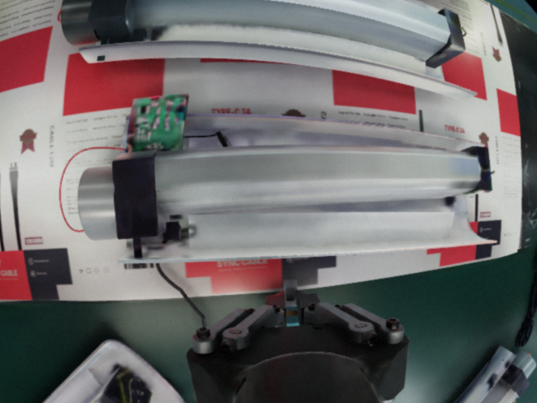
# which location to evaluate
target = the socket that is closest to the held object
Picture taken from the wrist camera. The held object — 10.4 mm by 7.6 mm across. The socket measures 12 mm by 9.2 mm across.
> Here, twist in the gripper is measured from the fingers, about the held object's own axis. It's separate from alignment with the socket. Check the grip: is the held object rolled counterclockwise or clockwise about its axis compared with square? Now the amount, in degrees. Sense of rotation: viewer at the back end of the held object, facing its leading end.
Hard to tell from this view: somewhere between 5.0° clockwise and 30.0° counterclockwise. A closer look or another angle would help.

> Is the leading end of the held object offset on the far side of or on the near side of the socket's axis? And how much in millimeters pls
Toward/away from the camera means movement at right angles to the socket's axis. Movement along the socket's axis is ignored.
Near side, 2 mm

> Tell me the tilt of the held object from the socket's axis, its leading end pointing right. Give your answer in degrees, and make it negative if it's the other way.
0.2

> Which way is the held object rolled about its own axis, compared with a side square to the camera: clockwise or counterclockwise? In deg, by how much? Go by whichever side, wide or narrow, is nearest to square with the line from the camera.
Hard to tell from this view: somewhere between 19.0° clockwise and 16.0° counterclockwise. A closer look or another angle would help.

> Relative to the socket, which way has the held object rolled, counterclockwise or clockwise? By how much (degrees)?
Unclear from this view: probably between 27.0° clockwise and 8.0° counterclockwise. A closer look or another angle would help.

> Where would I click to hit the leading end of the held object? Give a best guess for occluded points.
(290, 305)

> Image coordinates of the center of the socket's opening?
(290, 313)

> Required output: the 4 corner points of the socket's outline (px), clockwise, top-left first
(282, 311), (297, 310), (299, 314), (284, 316)

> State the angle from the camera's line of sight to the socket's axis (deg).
65.8°

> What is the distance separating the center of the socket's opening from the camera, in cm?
24.2 cm

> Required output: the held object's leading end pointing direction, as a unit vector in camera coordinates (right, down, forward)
[0.03, 1.00, 0.07]

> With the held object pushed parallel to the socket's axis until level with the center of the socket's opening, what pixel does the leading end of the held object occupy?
(290, 314)

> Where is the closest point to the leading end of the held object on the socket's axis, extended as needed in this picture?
(290, 304)
